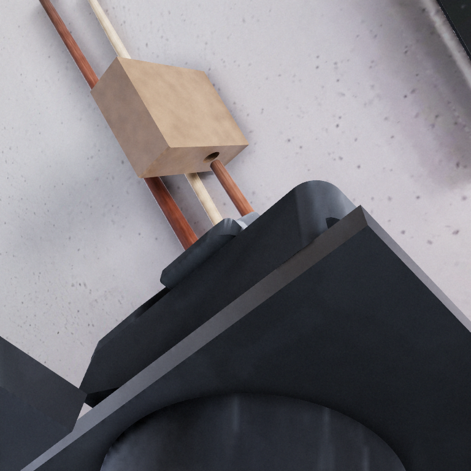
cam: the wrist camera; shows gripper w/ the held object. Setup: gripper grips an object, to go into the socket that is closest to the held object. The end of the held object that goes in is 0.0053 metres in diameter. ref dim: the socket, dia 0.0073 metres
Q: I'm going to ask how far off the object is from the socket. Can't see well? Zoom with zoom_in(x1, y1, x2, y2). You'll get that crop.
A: zoom_in(170, 130, 270, 230)
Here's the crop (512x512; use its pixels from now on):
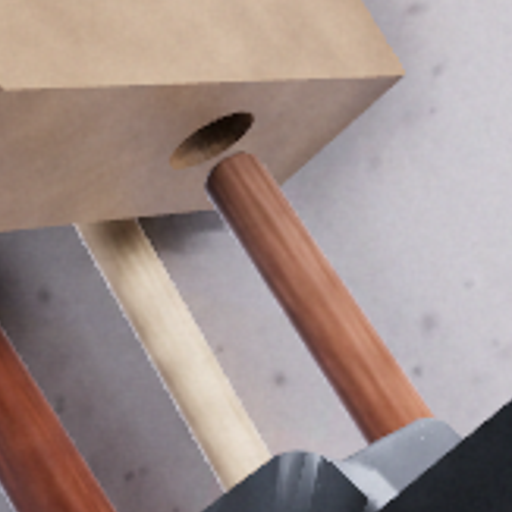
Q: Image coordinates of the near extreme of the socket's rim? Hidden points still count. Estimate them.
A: (203,126)
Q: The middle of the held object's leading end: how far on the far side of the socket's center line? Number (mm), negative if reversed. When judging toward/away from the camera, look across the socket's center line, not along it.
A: 0
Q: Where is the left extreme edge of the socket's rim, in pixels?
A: (169,166)
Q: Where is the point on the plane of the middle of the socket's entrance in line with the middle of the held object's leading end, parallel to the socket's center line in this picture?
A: (210,140)
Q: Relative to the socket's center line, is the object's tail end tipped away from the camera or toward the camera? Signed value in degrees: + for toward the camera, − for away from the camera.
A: 5.1
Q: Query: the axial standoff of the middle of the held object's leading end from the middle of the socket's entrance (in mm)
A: 2 mm
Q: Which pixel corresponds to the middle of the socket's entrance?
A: (211,140)
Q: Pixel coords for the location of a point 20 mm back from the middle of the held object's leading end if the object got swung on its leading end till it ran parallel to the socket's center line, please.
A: (361,390)
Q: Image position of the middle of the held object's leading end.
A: (226,166)
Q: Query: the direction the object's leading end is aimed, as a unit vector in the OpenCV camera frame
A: [-0.52, -0.81, 0.26]
